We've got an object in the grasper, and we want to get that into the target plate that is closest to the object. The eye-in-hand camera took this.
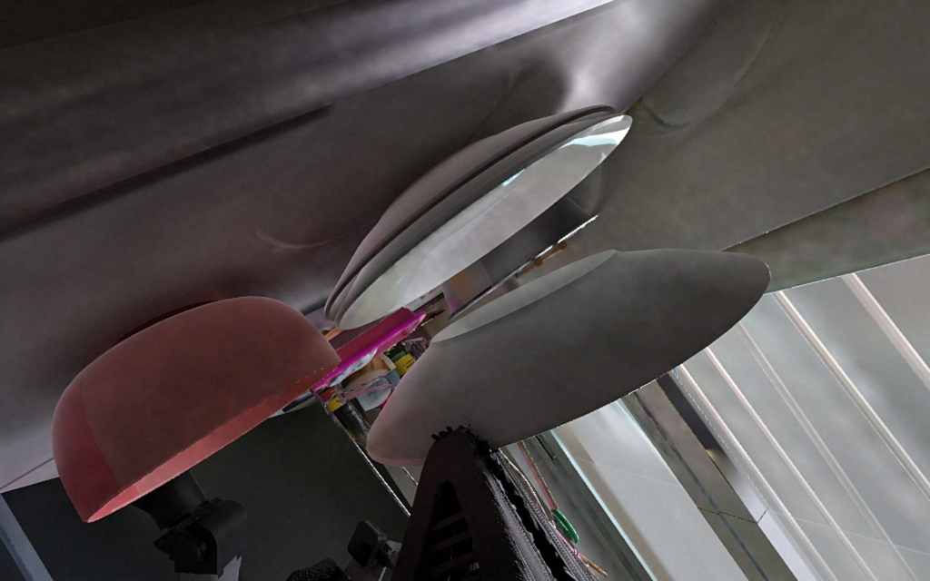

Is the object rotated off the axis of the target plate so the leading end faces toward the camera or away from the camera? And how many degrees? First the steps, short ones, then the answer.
If it were straight, the object would be seen about 92° from end-on
It's seen about 95° from end-on
Its rear end leans 95 - 92 = 3° away from the camera, so its leading end points toward the camera
Answer: toward, 3 degrees
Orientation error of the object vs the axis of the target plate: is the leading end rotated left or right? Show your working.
Leading end at (519, 295)
20 mm back along its center line: (536, 329)
If it were straight, that would be at (541, 326)
The difference has a component of 5.5 px left
At about 1.92 px/mm, that's 5.5 / 1.92 = 2.9 mm
Its rear end leans asin(2.9 / 20) = 8° that way, so its leading end points right
Answer: right
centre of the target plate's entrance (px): (480, 238)
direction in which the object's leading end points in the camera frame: [-0.45, -0.89, -0.02]
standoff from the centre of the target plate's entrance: 41.1 mm
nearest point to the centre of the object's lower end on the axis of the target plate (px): (519, 292)
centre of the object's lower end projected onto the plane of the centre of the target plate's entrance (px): (474, 231)
